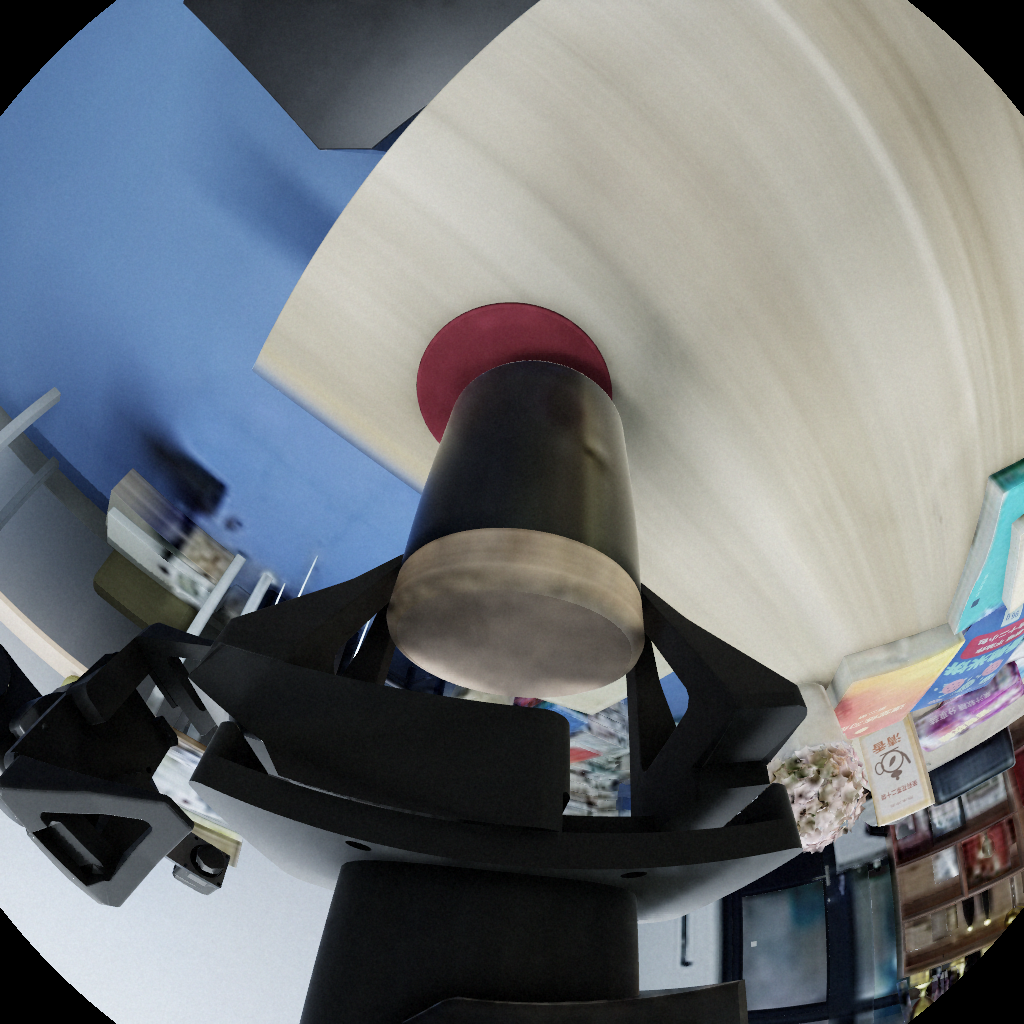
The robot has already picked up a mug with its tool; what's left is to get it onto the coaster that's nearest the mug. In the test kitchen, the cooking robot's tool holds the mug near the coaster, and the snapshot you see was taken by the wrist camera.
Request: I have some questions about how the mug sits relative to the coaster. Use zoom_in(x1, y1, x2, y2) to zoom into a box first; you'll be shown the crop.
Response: zoom_in(330, 230, 860, 760)
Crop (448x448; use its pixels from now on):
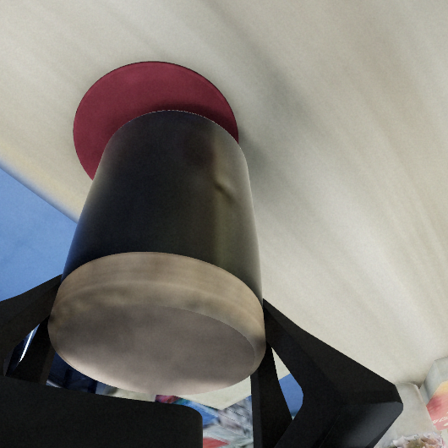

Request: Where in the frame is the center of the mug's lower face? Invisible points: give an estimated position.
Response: [174, 176]

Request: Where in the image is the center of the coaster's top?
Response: [155, 142]

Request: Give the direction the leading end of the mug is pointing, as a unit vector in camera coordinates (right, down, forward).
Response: [0.10, -0.72, 0.69]

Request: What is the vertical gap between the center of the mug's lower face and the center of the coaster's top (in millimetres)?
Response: 15.9

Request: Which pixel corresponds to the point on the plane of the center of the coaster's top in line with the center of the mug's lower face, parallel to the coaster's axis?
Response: [175, 162]

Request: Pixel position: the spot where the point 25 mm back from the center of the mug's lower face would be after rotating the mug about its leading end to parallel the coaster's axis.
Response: [171, 203]

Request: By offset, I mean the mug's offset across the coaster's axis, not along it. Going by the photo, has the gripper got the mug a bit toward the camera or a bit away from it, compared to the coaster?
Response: A bit away from the camera, 10.1 mm.

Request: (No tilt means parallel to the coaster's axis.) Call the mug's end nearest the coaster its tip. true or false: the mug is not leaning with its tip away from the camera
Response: true

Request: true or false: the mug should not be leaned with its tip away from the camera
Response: false

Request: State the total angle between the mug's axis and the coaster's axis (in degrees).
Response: 5
